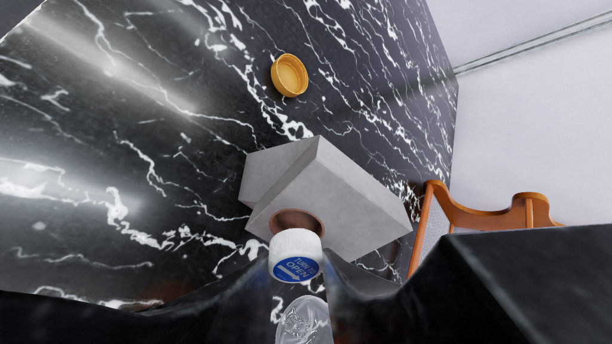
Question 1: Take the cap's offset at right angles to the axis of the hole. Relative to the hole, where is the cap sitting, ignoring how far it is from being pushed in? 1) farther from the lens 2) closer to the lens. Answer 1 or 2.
1
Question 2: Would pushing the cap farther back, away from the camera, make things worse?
Yes
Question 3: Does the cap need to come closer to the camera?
Yes.
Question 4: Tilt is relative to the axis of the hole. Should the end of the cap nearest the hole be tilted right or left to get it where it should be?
right
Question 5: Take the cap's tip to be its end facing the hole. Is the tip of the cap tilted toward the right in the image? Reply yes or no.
no
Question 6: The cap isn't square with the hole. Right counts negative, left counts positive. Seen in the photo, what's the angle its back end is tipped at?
-11.6°
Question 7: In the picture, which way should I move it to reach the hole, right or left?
left
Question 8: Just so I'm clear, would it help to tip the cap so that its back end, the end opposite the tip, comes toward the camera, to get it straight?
No
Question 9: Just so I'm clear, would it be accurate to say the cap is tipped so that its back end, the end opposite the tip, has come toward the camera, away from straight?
Yes
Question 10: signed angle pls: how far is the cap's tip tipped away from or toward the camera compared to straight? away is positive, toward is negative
+2.4°
